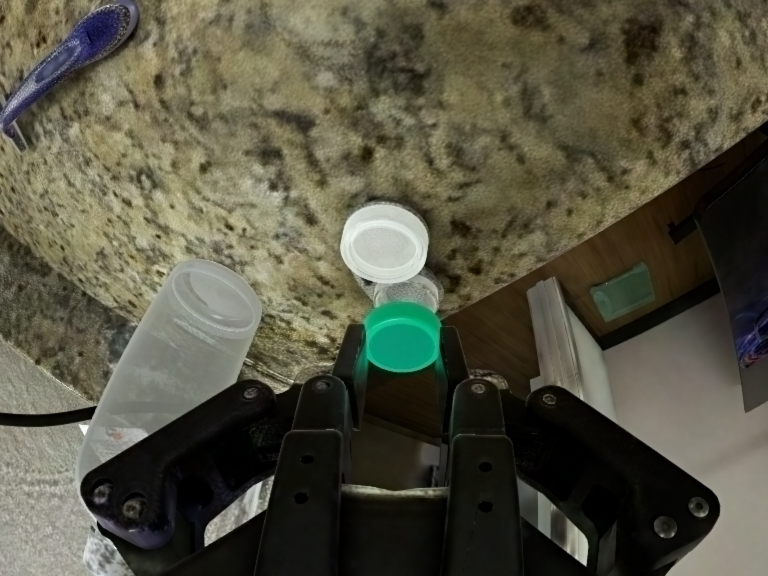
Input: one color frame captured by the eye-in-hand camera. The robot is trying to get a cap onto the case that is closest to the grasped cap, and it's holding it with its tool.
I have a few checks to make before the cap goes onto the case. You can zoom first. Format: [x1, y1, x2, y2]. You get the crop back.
[330, 260, 460, 390]
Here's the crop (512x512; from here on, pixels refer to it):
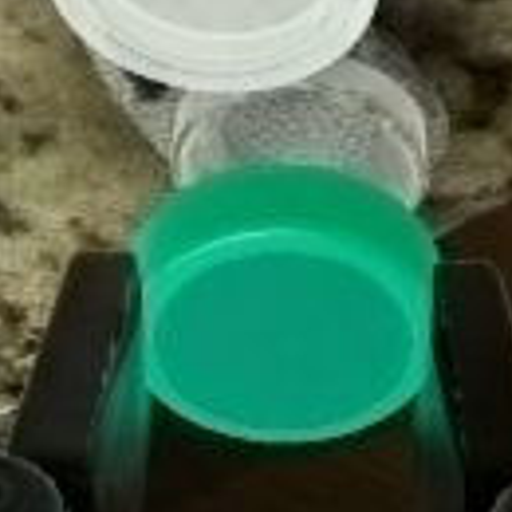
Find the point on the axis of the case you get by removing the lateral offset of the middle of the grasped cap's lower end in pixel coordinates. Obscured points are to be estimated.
(285, 293)
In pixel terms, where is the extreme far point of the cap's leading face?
(275, 388)
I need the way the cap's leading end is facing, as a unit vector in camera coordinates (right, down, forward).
[0.06, -0.59, 0.80]
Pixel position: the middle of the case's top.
(297, 176)
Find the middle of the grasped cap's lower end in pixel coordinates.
(284, 284)
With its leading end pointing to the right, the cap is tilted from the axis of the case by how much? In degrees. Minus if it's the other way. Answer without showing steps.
-3.1
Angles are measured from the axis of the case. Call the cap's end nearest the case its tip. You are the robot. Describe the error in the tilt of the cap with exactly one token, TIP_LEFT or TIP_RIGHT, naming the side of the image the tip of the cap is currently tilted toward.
TIP_LEFT
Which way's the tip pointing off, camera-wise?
Away from the camera.
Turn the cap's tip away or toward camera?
toward
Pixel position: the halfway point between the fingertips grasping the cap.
(283, 337)
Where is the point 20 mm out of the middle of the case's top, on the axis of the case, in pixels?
(281, 335)
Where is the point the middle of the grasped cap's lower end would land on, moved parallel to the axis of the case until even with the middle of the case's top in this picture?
(295, 166)
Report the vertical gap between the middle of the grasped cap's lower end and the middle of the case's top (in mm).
15.1 mm
